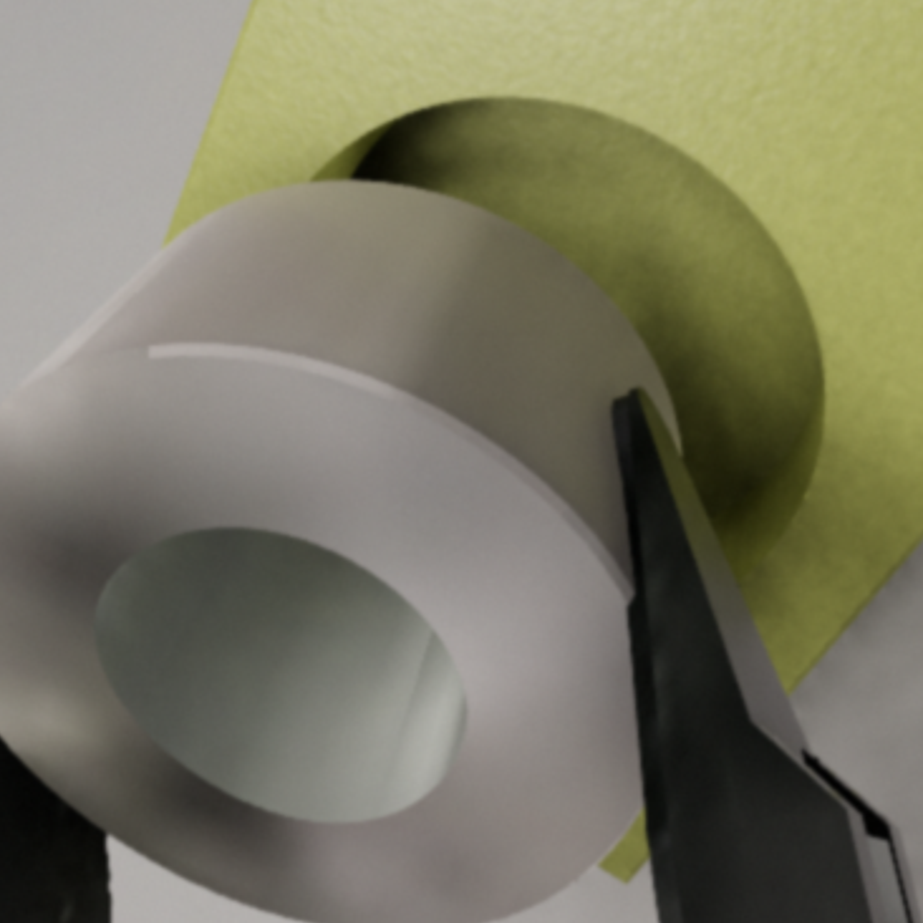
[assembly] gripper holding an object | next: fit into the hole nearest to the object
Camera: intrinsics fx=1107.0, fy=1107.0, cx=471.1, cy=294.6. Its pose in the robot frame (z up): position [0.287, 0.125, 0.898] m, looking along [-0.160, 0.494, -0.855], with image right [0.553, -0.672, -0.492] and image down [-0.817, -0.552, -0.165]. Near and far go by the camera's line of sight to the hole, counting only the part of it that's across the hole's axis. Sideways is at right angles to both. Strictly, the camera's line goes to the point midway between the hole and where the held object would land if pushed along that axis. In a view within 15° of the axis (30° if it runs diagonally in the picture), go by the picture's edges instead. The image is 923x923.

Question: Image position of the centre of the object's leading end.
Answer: (383, 452)

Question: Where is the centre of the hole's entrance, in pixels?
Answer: (516, 389)

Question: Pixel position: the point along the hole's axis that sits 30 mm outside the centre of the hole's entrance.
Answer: (426, 537)

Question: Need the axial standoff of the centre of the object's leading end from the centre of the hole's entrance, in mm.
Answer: 8 mm

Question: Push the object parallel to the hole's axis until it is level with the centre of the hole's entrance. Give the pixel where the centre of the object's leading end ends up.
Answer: (409, 419)

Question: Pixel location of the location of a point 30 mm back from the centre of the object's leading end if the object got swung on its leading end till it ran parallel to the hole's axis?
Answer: (252, 622)

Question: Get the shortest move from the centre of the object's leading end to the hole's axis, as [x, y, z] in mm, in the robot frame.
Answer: [10.6, -8.5, -0.7]

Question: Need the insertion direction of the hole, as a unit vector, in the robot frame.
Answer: [0.30, 0.43, -0.85]

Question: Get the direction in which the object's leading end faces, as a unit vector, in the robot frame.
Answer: [0.34, 0.54, -0.77]

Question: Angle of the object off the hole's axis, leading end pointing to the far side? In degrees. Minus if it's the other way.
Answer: -3

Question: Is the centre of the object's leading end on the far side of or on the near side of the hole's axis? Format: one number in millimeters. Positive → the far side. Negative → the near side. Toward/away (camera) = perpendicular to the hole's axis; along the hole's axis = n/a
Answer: 11

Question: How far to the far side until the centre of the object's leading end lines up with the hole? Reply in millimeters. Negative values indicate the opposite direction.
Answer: -11

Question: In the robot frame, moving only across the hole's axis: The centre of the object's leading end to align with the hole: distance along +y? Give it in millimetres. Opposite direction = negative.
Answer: -9

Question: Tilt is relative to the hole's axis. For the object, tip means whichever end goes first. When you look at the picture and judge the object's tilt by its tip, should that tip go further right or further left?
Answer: The tip should go further right.

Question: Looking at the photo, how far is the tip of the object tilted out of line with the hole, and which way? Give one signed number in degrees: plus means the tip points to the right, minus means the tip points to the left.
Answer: -8°

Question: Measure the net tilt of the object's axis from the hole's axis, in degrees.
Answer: 8°
